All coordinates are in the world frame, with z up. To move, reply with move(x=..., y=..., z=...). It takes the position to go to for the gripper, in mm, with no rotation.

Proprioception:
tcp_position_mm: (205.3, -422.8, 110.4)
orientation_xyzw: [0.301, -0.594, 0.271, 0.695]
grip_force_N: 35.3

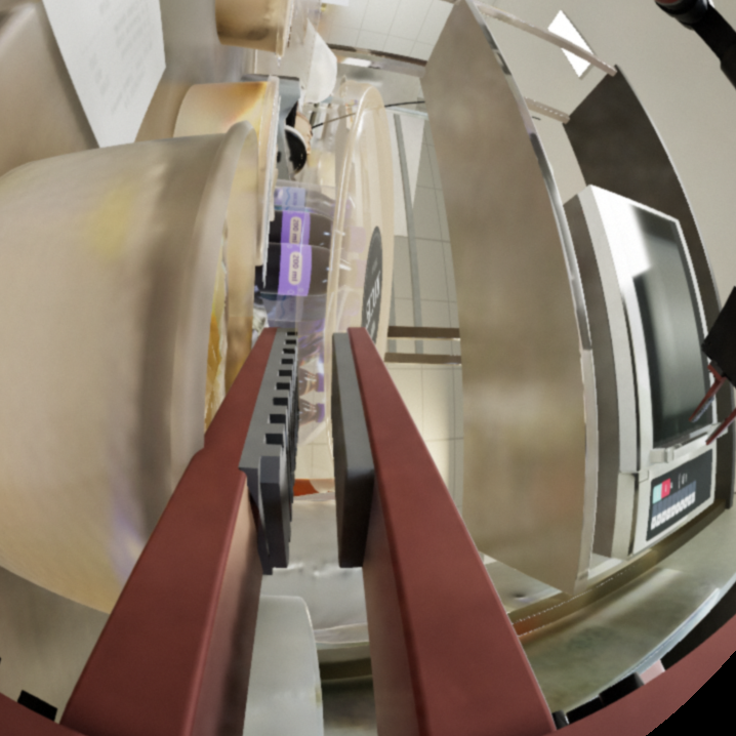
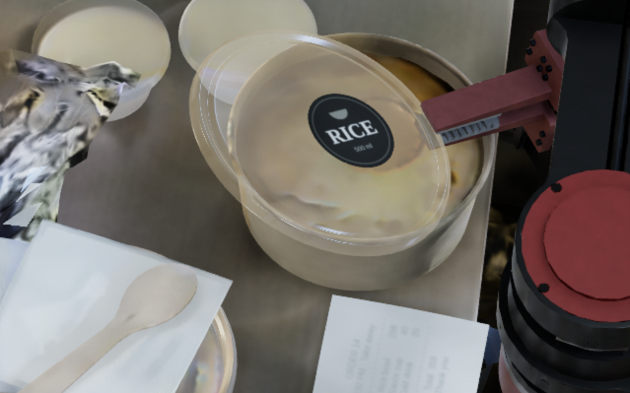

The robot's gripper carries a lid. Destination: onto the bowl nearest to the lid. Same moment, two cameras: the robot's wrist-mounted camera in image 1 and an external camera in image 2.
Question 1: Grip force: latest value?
35.3 N

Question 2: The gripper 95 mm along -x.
move(x=110.3, y=-422.8, z=110.4)
